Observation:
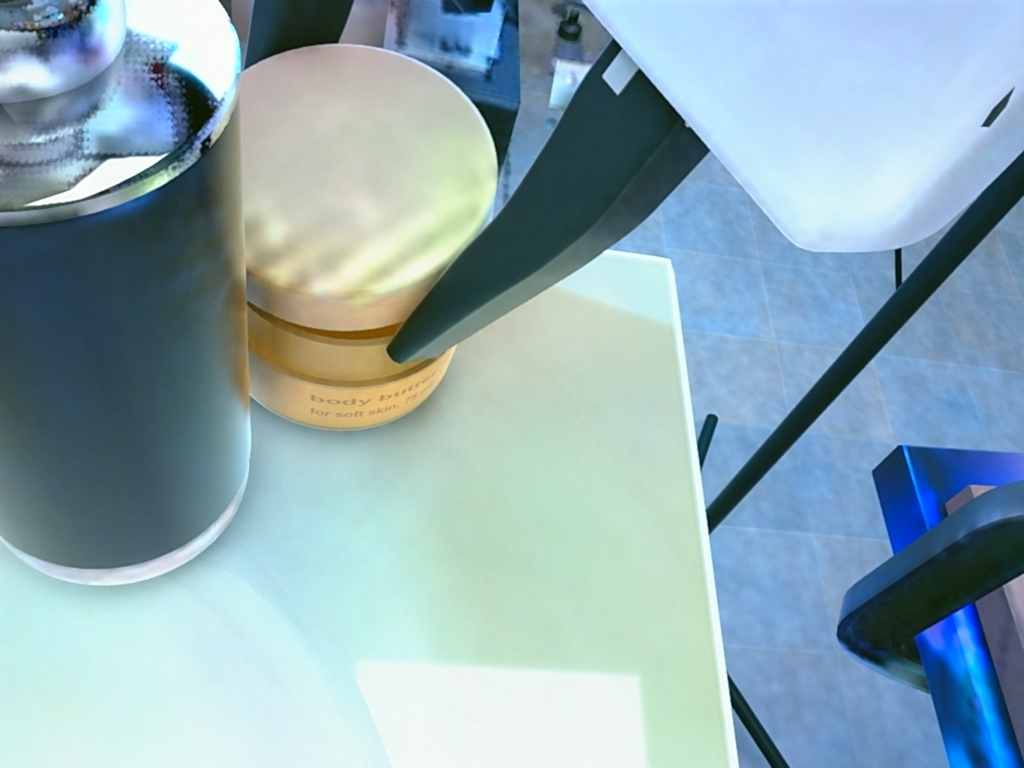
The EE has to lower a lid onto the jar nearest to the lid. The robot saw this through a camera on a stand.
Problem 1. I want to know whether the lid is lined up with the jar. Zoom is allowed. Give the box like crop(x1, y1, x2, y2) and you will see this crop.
crop(110, 0, 610, 500)
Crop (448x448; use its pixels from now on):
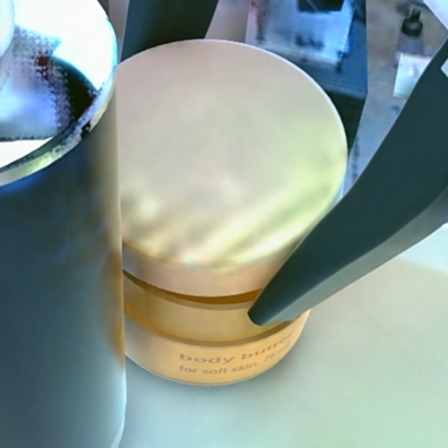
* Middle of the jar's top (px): (214, 217)
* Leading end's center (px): (213, 182)
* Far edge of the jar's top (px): (222, 137)
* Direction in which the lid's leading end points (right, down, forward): [-0.11, 0.41, 0.90]
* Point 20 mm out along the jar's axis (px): (219, 168)
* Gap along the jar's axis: 1.2 cm
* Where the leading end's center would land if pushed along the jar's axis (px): (210, 210)

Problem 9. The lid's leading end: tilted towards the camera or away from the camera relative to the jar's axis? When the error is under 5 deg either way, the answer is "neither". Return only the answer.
Away

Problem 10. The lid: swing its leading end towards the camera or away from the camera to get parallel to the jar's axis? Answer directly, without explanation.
Towards

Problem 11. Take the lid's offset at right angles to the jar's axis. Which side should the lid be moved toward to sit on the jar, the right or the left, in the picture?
right

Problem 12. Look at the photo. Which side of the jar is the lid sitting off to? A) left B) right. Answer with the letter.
A

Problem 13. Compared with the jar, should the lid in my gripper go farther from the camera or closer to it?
It should go closer to the camera.

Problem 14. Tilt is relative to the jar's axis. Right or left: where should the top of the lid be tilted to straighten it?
right
